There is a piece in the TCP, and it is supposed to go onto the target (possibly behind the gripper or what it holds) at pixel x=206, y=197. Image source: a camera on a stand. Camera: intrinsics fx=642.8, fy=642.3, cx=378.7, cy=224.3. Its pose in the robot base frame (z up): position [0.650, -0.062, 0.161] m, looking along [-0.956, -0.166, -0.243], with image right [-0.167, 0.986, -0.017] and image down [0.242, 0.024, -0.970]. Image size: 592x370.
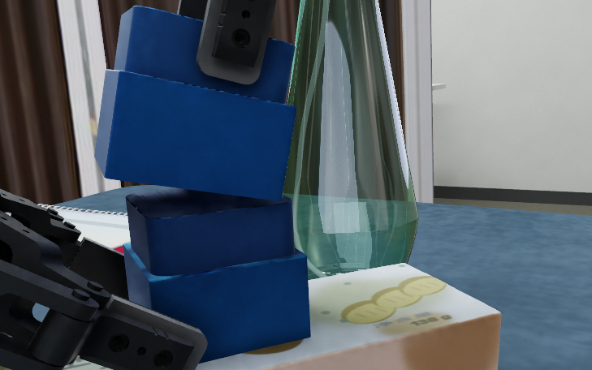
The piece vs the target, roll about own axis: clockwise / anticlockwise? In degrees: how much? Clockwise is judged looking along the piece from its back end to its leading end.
Clockwise, 3°
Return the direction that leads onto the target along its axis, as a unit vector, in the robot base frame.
[0.00, 0.00, -1.00]
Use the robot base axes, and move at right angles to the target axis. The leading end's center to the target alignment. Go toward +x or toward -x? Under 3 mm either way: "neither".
-x
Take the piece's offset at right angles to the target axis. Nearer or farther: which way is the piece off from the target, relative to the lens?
Nearer
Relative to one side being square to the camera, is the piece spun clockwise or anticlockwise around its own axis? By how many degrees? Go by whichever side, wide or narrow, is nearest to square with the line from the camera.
Anticlockwise, 11°
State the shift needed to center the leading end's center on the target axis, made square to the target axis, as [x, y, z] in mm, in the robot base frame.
[-9.4, 4.9, 0.0]
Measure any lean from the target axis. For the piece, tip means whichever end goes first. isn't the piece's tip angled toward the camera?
yes
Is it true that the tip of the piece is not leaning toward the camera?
No
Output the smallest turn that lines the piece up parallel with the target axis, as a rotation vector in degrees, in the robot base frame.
[11, 8, 0]
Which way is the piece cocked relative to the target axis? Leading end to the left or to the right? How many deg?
Left, 13°
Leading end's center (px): (183, 177)
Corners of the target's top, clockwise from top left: (121, 193), (251, 180), (299, 201), (147, 220)
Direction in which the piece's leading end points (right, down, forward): [-0.19, 0.97, 0.14]
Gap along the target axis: 10 mm
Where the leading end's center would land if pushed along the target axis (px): (186, 201)
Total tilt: 13°
